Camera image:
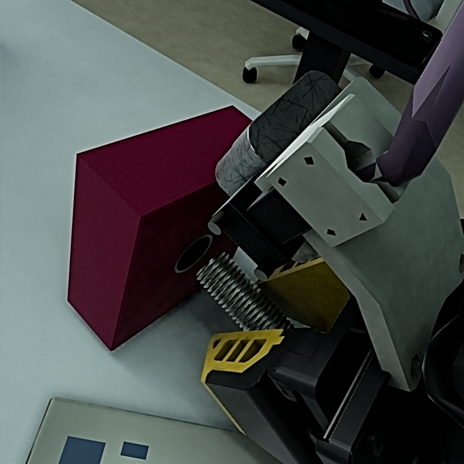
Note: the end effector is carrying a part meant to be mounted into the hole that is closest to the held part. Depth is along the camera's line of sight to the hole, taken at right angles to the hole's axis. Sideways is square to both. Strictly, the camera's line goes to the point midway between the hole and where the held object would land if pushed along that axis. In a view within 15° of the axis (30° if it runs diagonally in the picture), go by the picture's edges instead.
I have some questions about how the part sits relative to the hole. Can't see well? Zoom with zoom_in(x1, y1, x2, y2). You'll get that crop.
zoom_in(130, 190, 310, 370)
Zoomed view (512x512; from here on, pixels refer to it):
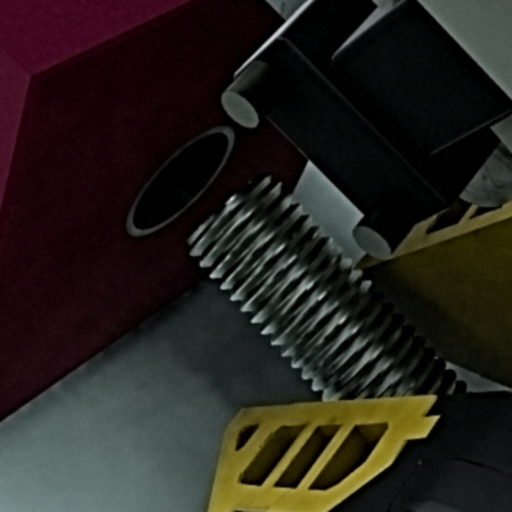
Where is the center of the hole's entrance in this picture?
(181, 181)
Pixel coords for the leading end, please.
(225, 205)
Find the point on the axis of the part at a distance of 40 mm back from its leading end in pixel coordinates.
(388, 383)
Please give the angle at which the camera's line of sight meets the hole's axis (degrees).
71°
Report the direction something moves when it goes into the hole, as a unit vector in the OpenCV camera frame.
[-0.71, -0.64, 0.30]
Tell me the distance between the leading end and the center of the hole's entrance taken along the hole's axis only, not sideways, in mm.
9.0 mm
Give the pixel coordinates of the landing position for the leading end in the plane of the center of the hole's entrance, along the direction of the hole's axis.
(188, 170)
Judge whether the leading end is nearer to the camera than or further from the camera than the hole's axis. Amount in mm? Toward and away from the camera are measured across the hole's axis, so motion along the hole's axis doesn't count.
nearer, 1.5 mm
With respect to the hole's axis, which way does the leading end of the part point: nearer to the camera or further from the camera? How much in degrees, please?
nearer, 14°
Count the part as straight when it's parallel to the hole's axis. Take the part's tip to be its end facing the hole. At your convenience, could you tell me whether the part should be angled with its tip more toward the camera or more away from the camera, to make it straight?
Away
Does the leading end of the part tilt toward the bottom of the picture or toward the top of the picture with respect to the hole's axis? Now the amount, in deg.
up, 4°
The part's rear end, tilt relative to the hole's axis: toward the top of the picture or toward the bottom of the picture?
down
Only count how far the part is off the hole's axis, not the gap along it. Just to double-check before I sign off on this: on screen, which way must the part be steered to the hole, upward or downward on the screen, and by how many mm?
Downward, 2.2 mm
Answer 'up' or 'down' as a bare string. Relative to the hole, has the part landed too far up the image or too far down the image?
up
